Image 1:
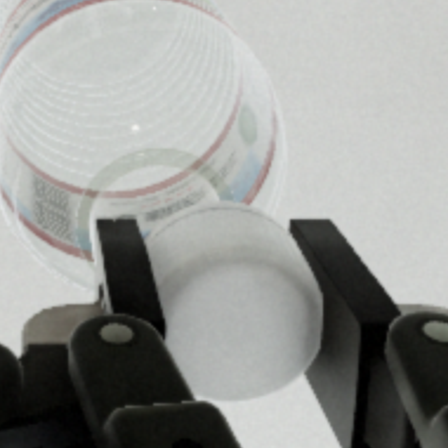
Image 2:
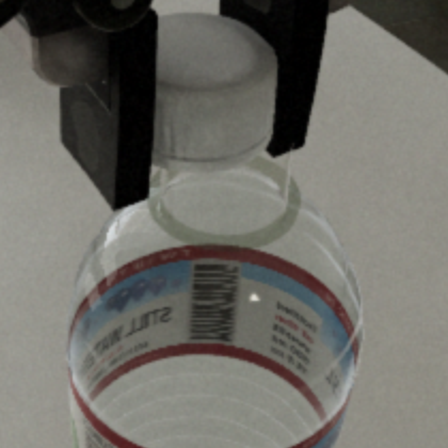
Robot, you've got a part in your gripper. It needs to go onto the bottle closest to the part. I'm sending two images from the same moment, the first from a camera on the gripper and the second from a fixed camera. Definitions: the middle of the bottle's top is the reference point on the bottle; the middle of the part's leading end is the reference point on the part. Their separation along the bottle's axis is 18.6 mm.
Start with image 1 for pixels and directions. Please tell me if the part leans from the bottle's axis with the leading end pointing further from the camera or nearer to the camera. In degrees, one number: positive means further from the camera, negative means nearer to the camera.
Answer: 3
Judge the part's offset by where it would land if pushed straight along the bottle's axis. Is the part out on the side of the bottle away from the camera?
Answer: Yes
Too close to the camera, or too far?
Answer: Too far.
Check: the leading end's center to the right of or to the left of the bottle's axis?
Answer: Right
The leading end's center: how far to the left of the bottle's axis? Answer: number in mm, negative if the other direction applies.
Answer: -7
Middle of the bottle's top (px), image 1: [157, 225]
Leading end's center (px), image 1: [216, 280]
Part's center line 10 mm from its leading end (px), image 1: [228, 311]
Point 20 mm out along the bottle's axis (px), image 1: [173, 284]
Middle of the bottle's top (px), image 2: [224, 193]
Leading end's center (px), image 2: [192, 122]
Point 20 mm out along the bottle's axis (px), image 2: [228, 104]
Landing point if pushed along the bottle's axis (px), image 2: [190, 204]
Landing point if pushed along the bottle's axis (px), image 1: [197, 226]
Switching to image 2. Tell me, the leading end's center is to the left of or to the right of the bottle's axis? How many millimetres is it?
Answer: Left, 6 mm
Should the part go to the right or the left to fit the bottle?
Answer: It should go to the right.
